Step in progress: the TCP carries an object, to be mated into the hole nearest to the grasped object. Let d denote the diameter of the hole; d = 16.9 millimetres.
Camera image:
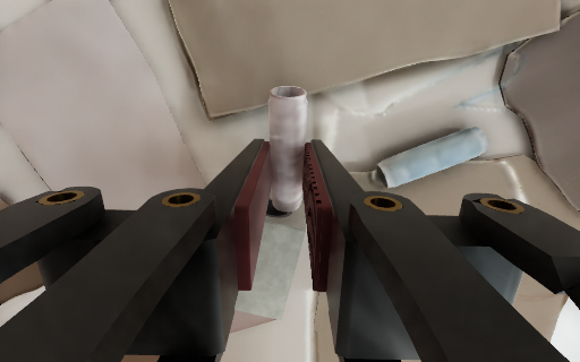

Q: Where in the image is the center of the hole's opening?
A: (271, 207)

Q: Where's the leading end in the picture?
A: (286, 202)

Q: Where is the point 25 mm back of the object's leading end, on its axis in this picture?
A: (287, 158)

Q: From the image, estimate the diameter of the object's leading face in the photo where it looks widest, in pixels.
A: 29

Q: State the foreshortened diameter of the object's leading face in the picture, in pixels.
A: 18

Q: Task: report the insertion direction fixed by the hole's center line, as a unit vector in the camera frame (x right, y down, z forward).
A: [-0.22, 0.92, 0.34]

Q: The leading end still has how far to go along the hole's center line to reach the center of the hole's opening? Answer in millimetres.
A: 3.9 mm

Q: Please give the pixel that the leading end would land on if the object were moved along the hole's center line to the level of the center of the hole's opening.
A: (285, 209)

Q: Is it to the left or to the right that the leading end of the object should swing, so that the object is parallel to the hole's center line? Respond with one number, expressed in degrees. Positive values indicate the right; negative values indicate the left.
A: -10

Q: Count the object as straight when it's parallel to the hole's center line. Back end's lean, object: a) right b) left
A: b

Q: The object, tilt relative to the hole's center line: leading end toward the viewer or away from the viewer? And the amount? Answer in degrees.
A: 16 degrees away

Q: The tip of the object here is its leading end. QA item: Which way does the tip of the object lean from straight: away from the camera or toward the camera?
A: The tip leans 16° away from the camera.

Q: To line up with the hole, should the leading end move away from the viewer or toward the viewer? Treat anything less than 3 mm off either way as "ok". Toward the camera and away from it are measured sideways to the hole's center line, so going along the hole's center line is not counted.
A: ok
